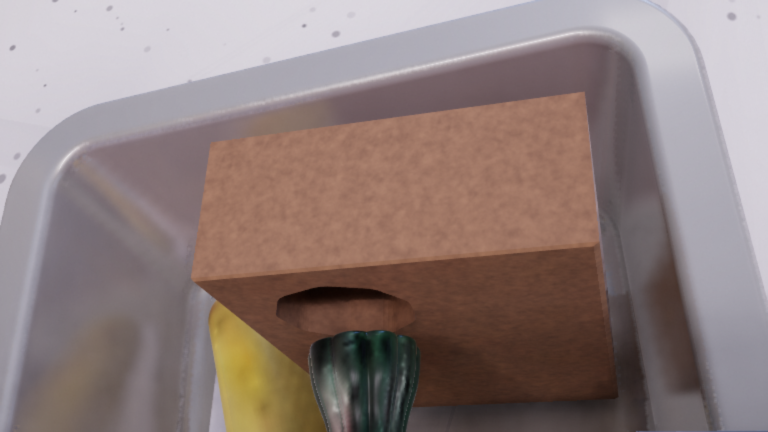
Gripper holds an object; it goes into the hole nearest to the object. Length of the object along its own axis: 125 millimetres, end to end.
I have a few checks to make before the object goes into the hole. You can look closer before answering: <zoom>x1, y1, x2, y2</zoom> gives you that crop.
<zoom>190, 132, 490, 432</zoom>
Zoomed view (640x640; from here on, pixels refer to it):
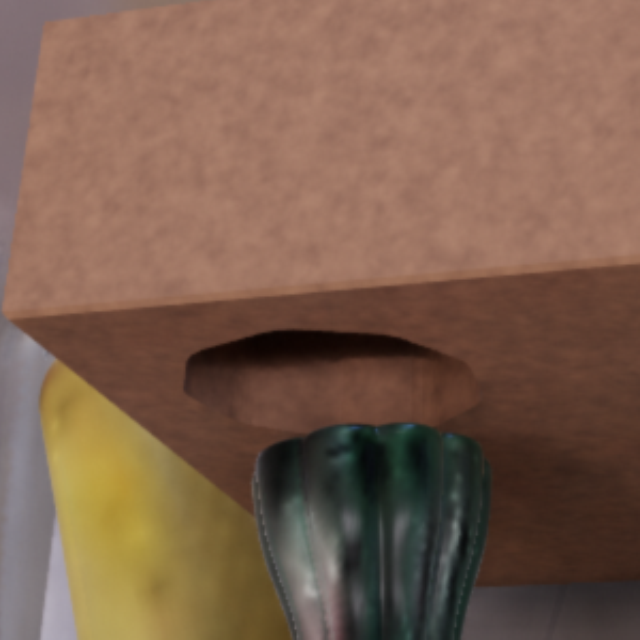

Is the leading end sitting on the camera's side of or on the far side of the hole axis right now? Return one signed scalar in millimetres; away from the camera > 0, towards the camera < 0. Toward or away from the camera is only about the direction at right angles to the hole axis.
2.4

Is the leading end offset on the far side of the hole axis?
yes

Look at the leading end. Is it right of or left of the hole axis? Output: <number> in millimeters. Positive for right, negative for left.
4.4

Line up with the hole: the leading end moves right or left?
left

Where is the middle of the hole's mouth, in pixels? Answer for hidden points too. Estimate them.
(331, 387)

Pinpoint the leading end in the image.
(373, 453)

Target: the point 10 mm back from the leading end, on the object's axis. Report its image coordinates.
(370, 555)

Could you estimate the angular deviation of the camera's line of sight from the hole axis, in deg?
70

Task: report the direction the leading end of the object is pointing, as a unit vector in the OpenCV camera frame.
[0.02, -0.89, 0.46]

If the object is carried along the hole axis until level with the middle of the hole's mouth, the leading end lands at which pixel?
(376, 397)

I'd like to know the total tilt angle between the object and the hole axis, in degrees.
1
